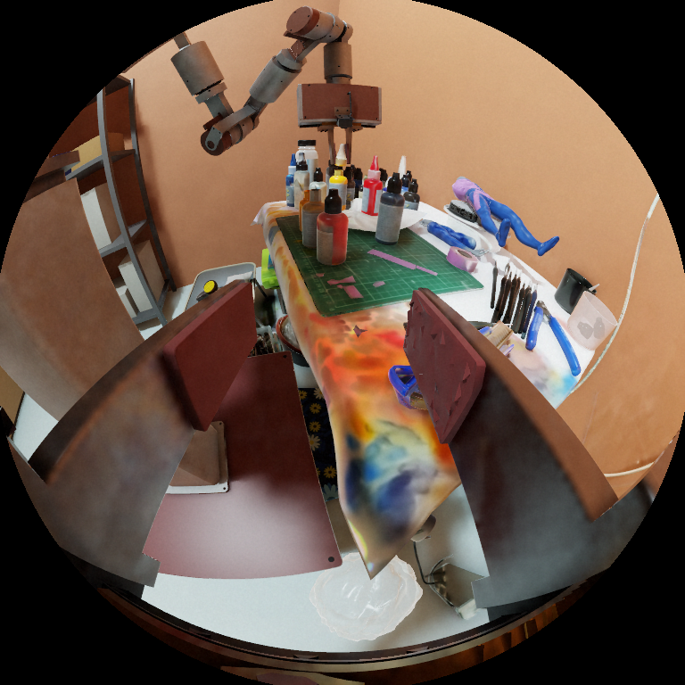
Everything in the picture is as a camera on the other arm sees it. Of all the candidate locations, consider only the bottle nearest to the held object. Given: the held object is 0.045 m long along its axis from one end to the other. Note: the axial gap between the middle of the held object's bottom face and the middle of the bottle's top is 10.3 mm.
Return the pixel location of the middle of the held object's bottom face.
(340, 164)

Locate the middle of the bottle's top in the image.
(338, 170)

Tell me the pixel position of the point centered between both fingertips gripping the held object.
(340, 163)

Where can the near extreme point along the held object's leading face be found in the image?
(340, 166)

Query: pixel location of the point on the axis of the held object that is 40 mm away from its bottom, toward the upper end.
(342, 146)

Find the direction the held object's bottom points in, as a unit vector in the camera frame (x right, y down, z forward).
[-0.09, 0.55, 0.83]

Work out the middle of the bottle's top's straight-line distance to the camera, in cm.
50.2 cm

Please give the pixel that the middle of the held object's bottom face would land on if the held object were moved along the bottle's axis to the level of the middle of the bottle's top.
(340, 169)

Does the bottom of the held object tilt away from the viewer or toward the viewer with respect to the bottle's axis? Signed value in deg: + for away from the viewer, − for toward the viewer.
9
